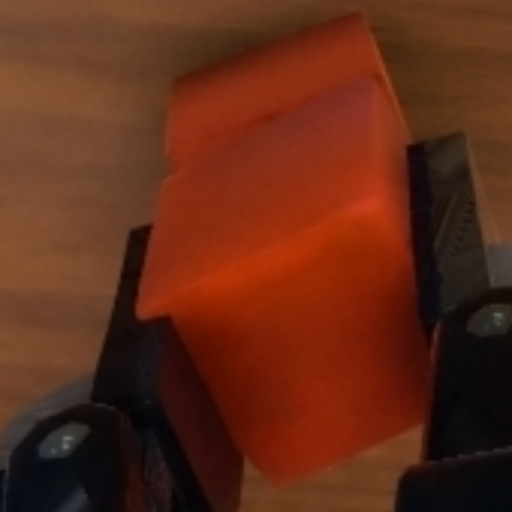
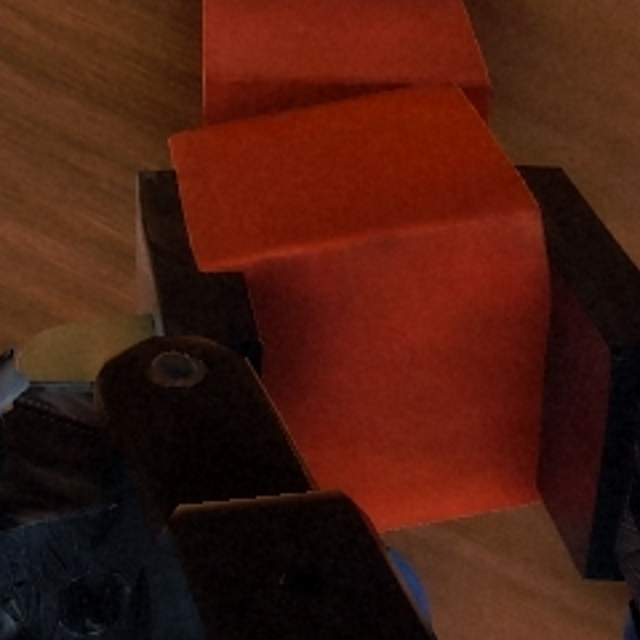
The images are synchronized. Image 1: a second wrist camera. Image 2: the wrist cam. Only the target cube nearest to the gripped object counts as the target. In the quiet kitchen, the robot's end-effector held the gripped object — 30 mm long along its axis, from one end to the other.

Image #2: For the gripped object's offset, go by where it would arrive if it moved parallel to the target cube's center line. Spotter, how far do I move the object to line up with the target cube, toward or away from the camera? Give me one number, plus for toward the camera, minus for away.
+0.8 mm
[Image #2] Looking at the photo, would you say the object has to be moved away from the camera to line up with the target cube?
No
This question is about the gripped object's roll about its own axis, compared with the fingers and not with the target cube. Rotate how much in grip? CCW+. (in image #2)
-11°
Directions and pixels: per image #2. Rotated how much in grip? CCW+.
+11°
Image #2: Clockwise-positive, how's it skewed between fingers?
-11°
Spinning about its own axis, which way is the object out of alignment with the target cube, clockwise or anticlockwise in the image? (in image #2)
It's out anticlockwise.
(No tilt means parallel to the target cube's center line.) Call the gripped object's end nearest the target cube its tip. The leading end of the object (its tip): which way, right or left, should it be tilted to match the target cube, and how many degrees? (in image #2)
Right, 7°
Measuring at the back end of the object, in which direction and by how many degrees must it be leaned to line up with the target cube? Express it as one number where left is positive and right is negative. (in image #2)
+7°
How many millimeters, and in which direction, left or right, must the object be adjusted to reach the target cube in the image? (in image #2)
1.4 mm, right
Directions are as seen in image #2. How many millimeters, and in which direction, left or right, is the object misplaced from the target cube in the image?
1.4 mm, left
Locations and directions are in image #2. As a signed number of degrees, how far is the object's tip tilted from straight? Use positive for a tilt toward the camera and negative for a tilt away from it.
-3°
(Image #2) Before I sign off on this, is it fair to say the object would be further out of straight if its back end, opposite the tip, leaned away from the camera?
No
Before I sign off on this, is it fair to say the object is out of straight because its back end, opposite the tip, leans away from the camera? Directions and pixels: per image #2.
No
